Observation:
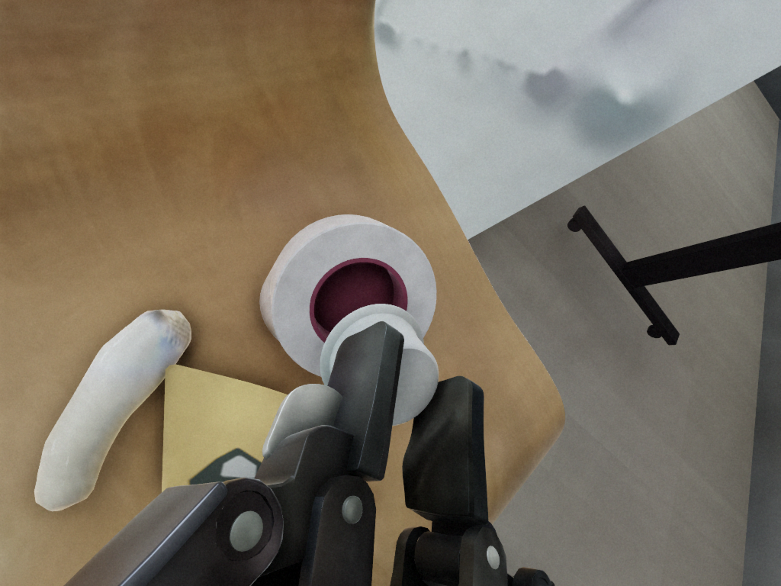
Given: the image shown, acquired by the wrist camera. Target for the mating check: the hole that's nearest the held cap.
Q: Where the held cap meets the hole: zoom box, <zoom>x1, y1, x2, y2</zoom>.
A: <zoom>240, 210, 450, 420</zoom>
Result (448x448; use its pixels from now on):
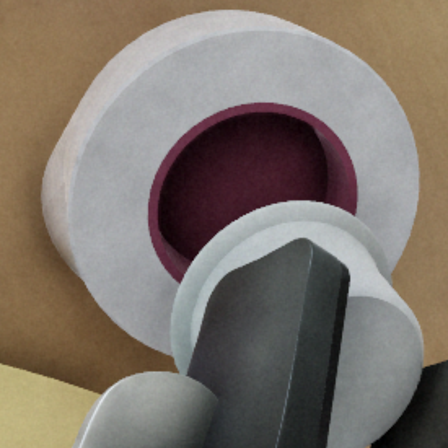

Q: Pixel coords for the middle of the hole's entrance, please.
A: (257, 208)

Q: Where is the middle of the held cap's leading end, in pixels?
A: (286, 313)

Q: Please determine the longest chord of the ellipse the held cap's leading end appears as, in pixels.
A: 240 px

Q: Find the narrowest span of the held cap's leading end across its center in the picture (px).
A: 199 px

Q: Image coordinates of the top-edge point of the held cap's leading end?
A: (282, 200)

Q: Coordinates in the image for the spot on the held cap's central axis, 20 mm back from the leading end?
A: (337, 372)

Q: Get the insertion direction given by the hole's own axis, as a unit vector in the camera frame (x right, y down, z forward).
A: [-0.33, -0.32, 0.89]

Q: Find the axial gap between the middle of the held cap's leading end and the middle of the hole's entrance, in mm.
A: 33.1 mm

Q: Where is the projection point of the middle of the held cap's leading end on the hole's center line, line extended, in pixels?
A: (308, 280)

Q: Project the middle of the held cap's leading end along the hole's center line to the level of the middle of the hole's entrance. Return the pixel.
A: (239, 235)

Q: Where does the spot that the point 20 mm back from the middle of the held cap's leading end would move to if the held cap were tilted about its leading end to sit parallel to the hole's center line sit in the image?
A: (327, 380)

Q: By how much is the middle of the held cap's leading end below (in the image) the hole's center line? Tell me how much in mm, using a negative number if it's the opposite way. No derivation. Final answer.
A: 5.5

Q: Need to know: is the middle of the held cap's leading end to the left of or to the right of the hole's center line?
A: left

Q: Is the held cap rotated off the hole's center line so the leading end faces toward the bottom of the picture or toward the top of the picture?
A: down

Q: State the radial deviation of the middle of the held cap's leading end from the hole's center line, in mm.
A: 6.7 mm
